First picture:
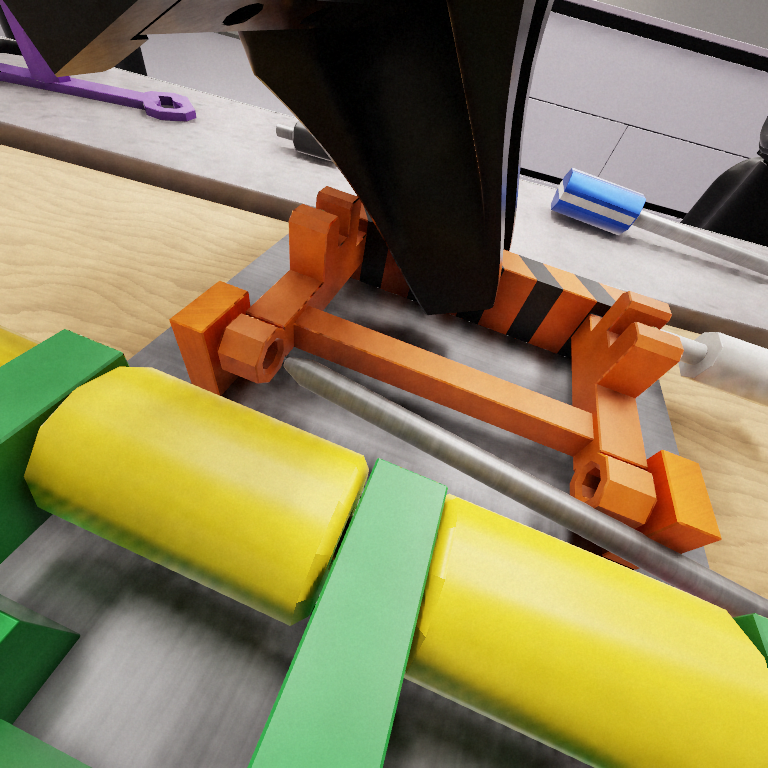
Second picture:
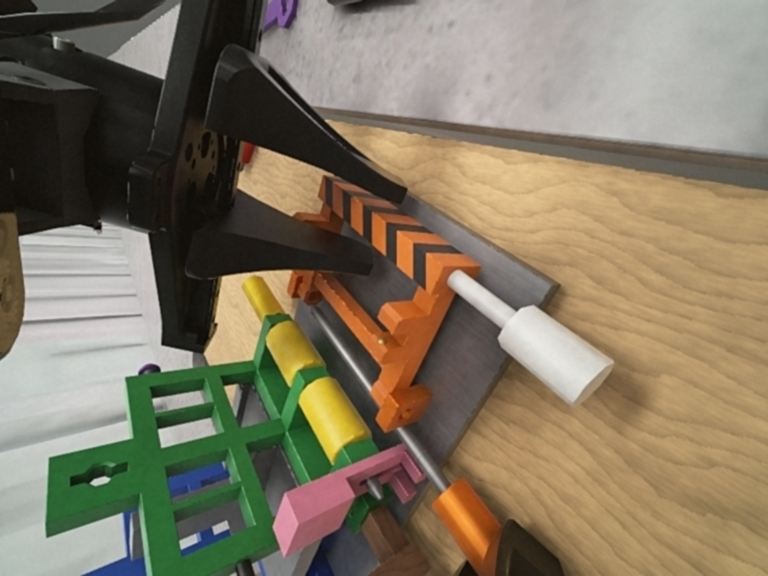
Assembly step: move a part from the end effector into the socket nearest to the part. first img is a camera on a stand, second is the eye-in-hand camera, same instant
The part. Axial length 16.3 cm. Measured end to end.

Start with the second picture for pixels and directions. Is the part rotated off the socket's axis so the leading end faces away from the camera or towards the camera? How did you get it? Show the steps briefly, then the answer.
Leading end at (311, 305)
50 mm back along its center line: (358, 369)
If it were straight, that would be at (355, 365)
The difference has a component of 6.0 px away from the camera
At about 1.12 px/mm, that's 6.0 / 1.12 = 5.4 mm
Its back end leans asin(5.4 / 50) = 6° that way, so its leading end points towards the camera
Answer: Towards
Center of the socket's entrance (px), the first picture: (273, 356)
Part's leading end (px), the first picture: (286, 361)
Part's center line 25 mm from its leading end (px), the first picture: (391, 417)
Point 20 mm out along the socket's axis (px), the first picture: (355, 389)
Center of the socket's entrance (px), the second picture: (314, 296)
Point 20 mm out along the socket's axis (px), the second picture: (330, 317)
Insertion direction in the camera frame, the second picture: [-0.55, -0.54, 0.63]
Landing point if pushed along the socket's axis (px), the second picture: (308, 300)
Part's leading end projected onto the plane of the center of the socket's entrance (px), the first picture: (265, 353)
